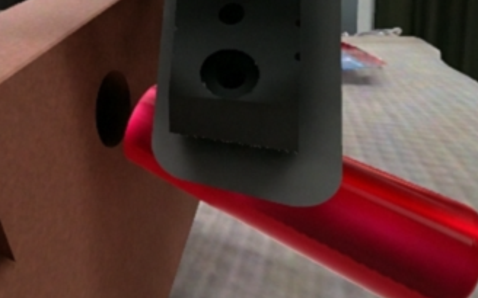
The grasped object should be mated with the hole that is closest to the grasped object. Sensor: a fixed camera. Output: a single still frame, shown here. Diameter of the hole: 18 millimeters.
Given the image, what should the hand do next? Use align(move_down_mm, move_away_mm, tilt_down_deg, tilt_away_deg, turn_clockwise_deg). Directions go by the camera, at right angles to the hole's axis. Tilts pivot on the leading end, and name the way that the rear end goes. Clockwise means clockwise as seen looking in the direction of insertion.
align(-2.0, 3.2, -18, 0, 0)

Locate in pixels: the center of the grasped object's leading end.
x=145, y=121

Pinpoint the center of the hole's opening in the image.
x=114, y=108

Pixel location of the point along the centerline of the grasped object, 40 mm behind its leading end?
x=441, y=260

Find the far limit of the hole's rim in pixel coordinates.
x=130, y=110

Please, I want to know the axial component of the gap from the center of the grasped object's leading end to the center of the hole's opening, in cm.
0.9 cm

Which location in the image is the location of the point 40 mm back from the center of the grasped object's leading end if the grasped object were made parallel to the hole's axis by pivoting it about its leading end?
x=459, y=164

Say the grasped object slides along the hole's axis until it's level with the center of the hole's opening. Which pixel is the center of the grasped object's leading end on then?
x=107, y=116
